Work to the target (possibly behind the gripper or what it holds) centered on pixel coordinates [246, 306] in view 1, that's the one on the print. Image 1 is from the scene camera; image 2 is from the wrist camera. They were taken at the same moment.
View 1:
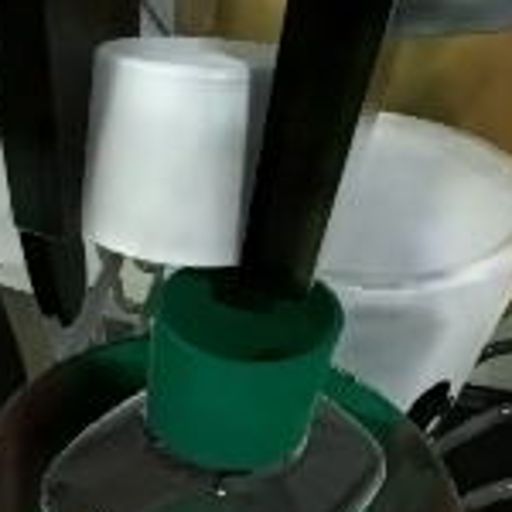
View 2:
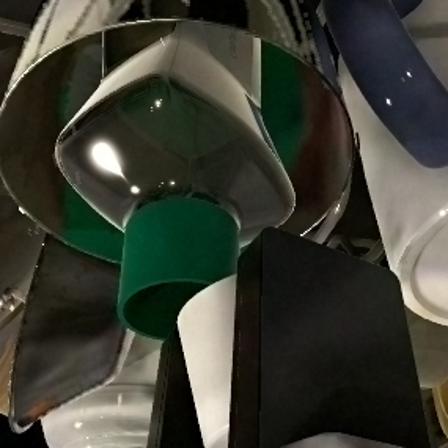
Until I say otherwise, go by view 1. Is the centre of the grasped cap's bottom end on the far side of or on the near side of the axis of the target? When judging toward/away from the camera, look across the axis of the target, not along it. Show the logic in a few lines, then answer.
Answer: View 1: leading end at x=179, y=229, target at x=246, y=306
View 2: leading end at x=253, y=304, target at x=181, y=312
Let g be the gap along the axis, d the offset away from view 1's camera, and s the offset to the right in view 1
s ≈ -8.8 mm
In view 1 it looks 7.6 mm out along the axis: 0.81 g + 0.58 d + 0.04 s = 7.6
In view 2 it looks 10.8 mm across the axis (right is positive): 0.99 d - 0.13 s = 10.8
Solving: g = 2.8 mm, d = 9.8 mm
=> Far side
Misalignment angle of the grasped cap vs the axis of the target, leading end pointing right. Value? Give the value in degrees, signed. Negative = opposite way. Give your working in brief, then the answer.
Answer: Leading end at x=179, y=229
10 mm back along its center line: x=194, y=137
If it were straight, that would be at x=189, y=143
The difference has a component of 3.4 px right
At about 9.42 px/mm, that's 3.4 / 9.42 = 0.4 mm
Its back end leans asin(0.4 / 10) = 2° that way, so its leading end points left
=> -2
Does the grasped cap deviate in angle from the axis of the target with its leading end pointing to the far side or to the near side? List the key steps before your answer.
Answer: If it were straight, the grasped cap would be seen about 59° from end-on
It's seen about 72° from end-on
Its back end leans 72 - 59 = 13° to the far side, so its leading end points to the near side
=> Near side
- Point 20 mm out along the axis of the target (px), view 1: x=288, y=117
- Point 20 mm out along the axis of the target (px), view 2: x=178, y=443
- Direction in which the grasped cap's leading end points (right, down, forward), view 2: [-0.26, -0.78, 0.57]
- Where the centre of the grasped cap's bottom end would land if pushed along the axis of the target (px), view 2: x=252, y=288
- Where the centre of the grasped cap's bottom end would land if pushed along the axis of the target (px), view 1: x=177, y=250
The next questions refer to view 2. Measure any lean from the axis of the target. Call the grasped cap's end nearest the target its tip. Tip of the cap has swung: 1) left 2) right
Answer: 1
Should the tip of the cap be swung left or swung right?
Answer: It should be swung right.
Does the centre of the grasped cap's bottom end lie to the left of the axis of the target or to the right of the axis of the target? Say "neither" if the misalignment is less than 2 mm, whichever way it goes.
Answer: Right
